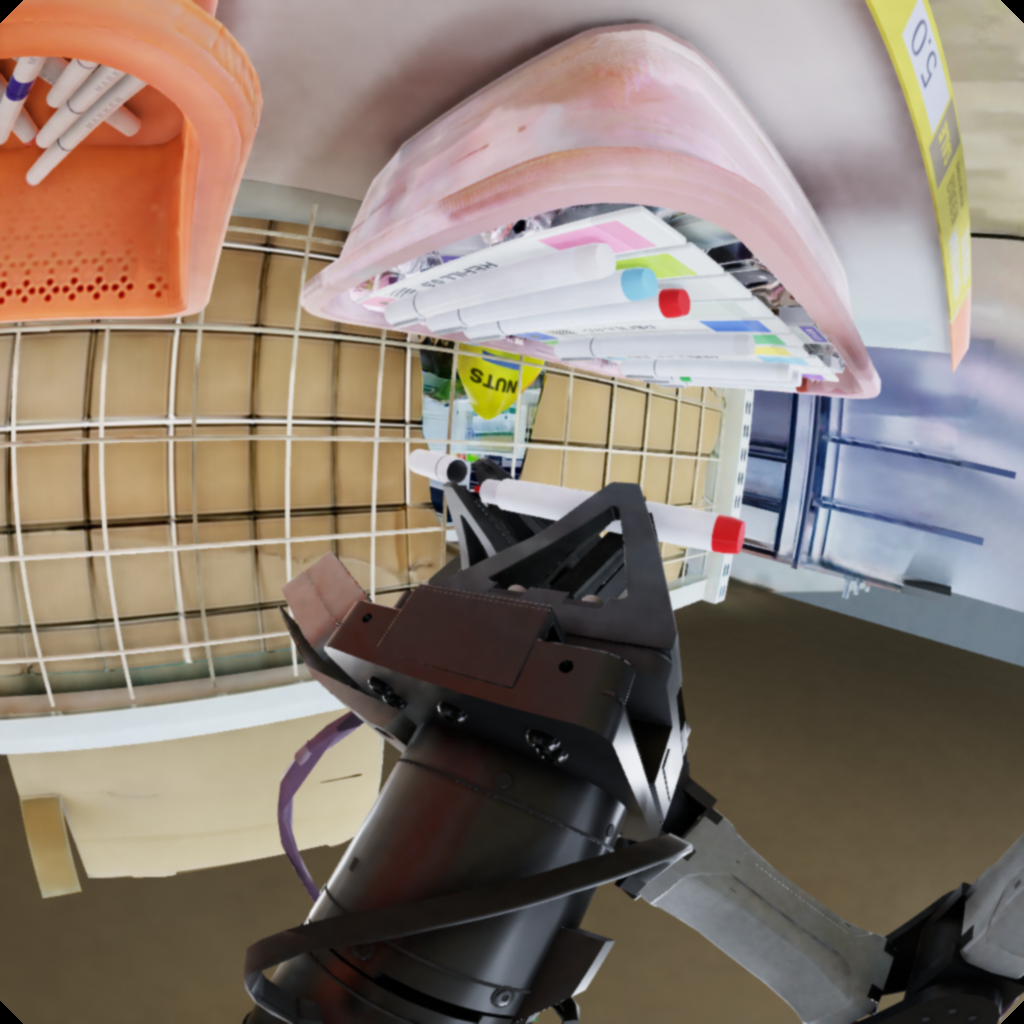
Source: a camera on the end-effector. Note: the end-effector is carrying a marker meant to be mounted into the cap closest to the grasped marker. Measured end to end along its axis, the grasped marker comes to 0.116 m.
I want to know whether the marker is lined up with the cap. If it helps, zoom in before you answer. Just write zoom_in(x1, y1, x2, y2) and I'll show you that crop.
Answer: zoom_in(390, 410, 560, 580)
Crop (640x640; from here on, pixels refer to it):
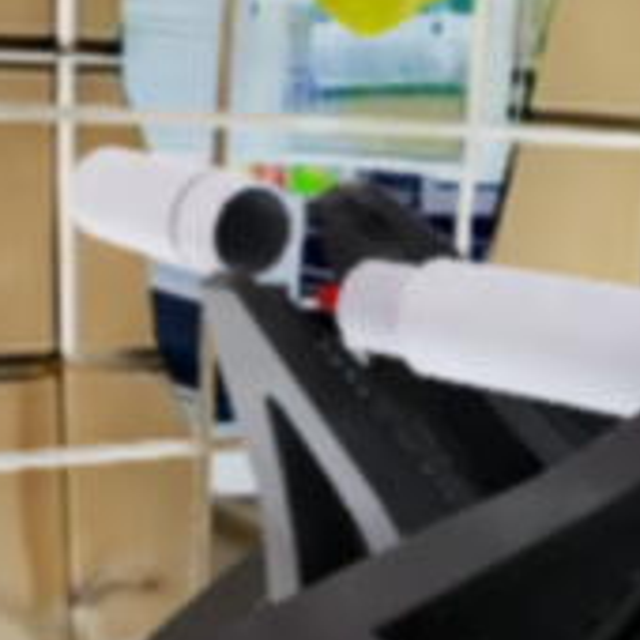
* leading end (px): [318, 295]
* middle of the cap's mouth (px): [252, 231]
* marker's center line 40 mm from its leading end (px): [598, 346]
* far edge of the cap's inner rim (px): [288, 242]
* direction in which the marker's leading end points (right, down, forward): [-0.78, -0.16, 0.61]

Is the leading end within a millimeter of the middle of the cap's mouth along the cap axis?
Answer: no
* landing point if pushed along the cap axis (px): [229, 268]
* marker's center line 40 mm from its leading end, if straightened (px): [539, 365]

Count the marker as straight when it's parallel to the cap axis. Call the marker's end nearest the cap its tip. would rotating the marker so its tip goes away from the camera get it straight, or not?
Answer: yes

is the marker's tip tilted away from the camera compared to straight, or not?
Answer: no

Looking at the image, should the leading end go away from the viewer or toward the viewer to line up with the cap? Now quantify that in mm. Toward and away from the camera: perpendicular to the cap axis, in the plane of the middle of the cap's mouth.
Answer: away, 1.8 mm

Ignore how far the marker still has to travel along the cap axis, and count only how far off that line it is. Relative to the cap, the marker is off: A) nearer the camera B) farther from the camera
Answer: A
